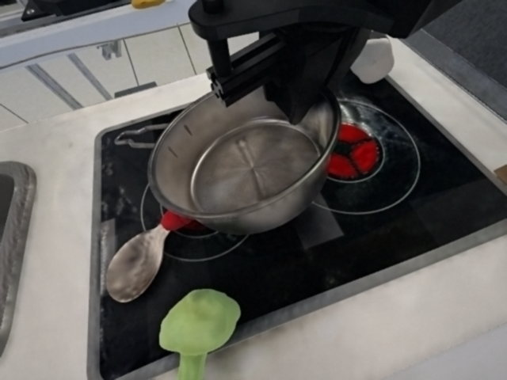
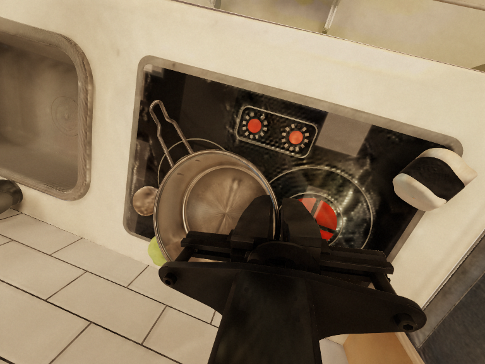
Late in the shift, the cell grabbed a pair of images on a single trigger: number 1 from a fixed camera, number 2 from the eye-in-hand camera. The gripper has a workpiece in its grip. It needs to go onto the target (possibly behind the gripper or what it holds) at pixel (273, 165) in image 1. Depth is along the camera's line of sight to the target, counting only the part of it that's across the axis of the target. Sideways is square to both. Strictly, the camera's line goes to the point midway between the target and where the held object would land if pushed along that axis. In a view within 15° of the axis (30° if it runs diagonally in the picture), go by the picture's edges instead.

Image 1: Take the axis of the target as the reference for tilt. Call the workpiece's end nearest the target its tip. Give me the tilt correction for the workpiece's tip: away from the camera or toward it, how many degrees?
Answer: Away from the camera, 9.3°
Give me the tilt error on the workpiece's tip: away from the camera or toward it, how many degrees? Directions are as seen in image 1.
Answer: Toward the camera, 9.3°
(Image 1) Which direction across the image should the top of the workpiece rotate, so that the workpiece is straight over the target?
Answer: Right
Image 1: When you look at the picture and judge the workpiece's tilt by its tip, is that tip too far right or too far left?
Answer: The tip is too far right.
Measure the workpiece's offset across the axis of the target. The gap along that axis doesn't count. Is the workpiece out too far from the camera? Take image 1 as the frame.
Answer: No
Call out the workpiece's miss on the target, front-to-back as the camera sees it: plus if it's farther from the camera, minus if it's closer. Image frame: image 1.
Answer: -17 mm
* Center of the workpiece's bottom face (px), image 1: [252, 168]
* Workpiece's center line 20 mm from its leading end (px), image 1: [241, 145]
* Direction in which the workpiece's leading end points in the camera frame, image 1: [0.30, 0.54, 0.79]
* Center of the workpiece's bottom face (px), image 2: [226, 212]
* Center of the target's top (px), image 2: [254, 198]
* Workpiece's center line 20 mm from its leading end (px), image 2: [216, 216]
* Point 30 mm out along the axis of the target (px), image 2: [249, 210]
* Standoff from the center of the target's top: 24 mm
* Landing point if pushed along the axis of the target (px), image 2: [232, 202]
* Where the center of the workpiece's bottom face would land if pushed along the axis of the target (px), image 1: [255, 185]
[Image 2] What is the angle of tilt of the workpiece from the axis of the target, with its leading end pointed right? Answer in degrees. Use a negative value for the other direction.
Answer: 11.4
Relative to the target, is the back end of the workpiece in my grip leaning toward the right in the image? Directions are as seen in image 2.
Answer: No
